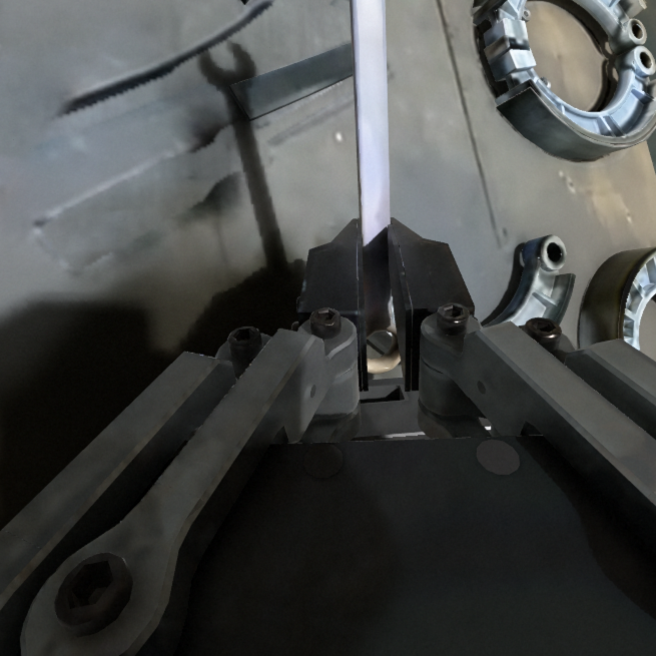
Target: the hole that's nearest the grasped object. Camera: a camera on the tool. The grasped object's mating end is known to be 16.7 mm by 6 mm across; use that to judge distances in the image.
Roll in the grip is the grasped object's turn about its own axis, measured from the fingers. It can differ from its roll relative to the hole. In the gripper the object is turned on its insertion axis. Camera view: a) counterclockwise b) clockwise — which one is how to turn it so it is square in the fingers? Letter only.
b
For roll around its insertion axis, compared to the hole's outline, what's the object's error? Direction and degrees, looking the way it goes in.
Counterclockwise 11°
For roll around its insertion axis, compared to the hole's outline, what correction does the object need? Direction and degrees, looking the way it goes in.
Clockwise 11°
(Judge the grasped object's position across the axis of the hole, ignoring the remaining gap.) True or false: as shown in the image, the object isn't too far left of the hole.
True
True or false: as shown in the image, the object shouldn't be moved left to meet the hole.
False
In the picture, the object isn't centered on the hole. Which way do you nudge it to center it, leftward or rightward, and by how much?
Leftward, 2.5 mm
